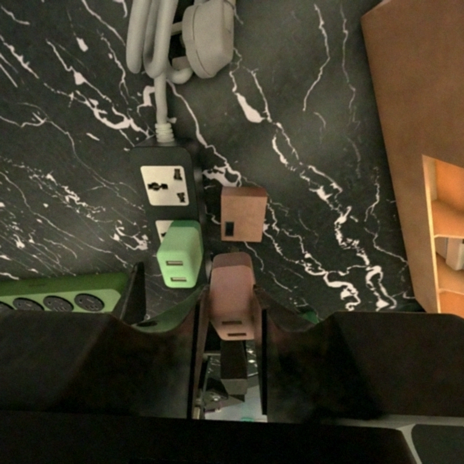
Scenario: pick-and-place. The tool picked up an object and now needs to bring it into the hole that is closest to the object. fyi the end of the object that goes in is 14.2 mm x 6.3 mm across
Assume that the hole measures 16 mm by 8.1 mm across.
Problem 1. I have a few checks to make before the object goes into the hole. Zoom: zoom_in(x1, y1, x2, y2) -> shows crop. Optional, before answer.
zoom_in(180, 200, 300, 320)
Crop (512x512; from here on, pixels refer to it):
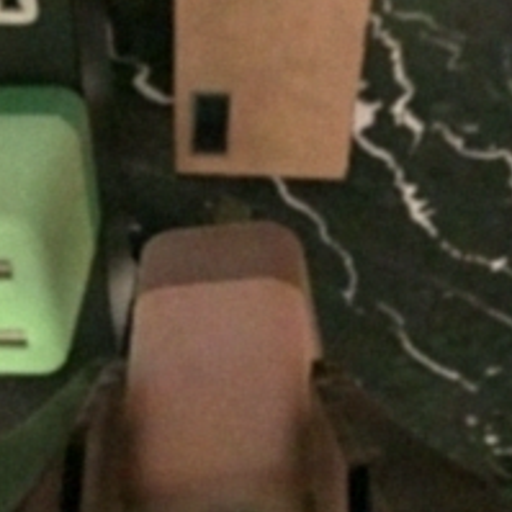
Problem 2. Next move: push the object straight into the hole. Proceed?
Not yet. Swing the object's tail end 8° toward the viewer, pivoting on its leading end. Twist it 12° clockwise, as seen from its tail end. Shift the object 7.0 mm to the left. Then push it straight in.
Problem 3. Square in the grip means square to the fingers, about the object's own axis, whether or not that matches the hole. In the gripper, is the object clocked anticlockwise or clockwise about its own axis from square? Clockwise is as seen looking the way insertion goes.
anticlockwise
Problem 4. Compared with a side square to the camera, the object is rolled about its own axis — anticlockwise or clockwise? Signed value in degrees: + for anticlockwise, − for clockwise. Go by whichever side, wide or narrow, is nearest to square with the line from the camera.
11
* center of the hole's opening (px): [209, 125]
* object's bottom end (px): [238, 225]
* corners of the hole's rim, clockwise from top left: [192, 94], [228, 96], [226, 153], [191, 152]
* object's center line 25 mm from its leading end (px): [235, 334]
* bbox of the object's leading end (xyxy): [215, 199, 259, 250]
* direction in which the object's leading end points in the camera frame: [0.03, -0.68, 0.73]
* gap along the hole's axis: 35.1 mm
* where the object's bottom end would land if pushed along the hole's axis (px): [240, 124]
